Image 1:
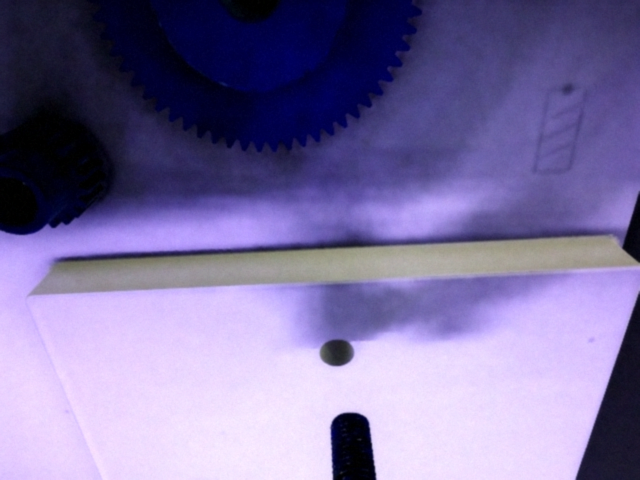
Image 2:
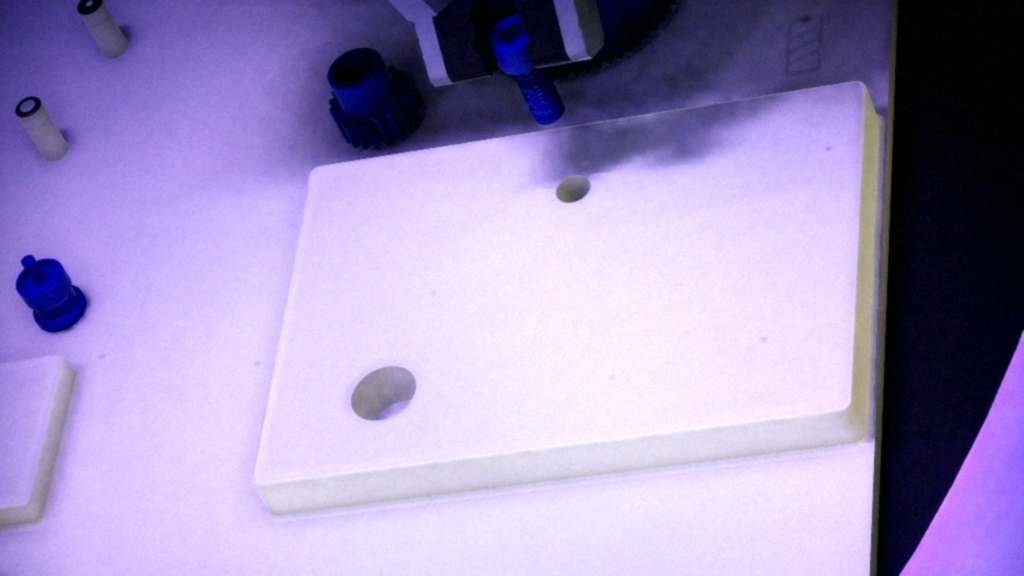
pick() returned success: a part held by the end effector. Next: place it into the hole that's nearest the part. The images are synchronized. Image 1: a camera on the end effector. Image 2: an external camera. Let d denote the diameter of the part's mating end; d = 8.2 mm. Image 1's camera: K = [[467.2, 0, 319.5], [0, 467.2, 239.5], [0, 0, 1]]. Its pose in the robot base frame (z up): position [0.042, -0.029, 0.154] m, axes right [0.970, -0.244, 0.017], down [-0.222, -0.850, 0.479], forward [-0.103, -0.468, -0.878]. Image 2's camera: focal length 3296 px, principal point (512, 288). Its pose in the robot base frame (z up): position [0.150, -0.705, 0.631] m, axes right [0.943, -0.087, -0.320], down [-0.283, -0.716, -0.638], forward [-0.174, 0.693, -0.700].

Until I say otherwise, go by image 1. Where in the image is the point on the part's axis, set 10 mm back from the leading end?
(352, 466)
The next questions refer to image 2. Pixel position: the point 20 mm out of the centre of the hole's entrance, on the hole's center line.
(548, 135)
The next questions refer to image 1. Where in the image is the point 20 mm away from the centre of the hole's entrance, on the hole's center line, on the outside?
(341, 415)
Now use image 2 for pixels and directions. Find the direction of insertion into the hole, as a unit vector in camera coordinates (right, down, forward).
[0.32, 0.64, 0.70]
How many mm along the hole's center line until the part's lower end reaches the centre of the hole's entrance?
24.9 mm
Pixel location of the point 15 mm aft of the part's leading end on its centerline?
(529, 71)
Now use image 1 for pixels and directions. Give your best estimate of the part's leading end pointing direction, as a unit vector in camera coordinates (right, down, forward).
[0.00, -0.48, 0.88]
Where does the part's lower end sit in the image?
(349, 423)
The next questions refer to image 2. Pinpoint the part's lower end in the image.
(549, 112)
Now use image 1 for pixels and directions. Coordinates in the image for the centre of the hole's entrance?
(336, 353)
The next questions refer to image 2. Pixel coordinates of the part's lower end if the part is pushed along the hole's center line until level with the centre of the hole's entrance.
(580, 179)
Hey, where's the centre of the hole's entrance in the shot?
(573, 188)
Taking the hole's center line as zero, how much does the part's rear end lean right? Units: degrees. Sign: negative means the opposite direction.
-1
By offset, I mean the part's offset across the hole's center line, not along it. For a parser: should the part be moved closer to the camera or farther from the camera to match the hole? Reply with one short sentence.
It should be moved closer to the camera.
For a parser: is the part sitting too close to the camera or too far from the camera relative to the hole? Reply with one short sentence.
It is too far from the camera.
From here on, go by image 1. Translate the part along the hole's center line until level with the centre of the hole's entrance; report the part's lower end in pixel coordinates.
(342, 344)
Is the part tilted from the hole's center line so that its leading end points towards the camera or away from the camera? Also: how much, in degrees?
0°
